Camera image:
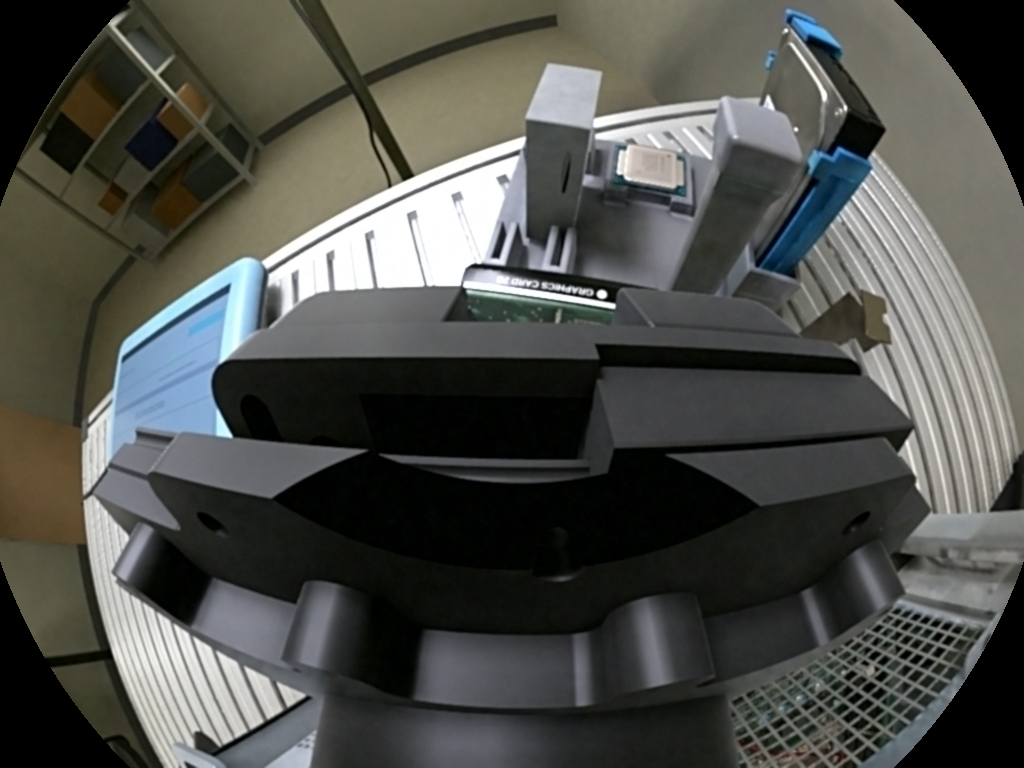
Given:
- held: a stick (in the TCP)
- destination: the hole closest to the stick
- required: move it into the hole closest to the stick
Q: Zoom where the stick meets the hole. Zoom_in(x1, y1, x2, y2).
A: zoom_in(430, 100, 730, 400)
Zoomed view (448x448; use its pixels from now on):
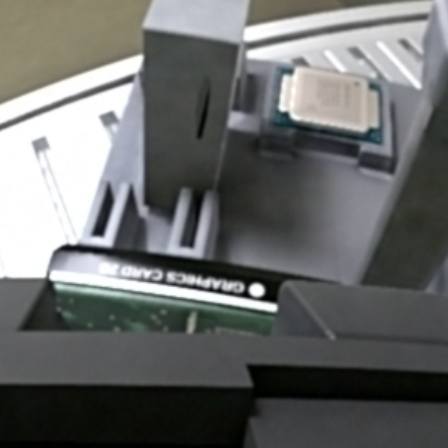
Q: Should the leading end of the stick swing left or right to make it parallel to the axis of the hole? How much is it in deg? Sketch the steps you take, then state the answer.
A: Leading end at (190, 329)
10 mm back along its center line: (184, 361)
If it were straight, that would be at (183, 361)
The difference has a component of 0.0 px right
At about 3.5 px/mm, that's 0.0 / 3.5 = 0.0 mm
Its back end leans asin(0.0 / 10) = 0° that way
Answer: 0 deg
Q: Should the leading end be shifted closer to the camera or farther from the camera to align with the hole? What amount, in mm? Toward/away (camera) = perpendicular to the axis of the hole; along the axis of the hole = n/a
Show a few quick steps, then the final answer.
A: Leading end at (190, 329), hole at (201, 109)
Gap along the axis ≈ 81.9 mm
Pushed straight in, it lands at (231, 129)
Its miss has a component of 13.1 px farther from the camera
Scale that way ≈ 1.91 px/mm
Offset = 13.1 / 1.91 = 6.9 mm
Answer: Closer, 6.9 mm
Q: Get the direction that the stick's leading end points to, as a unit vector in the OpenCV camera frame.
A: [0.23, -0.95, 0.22]
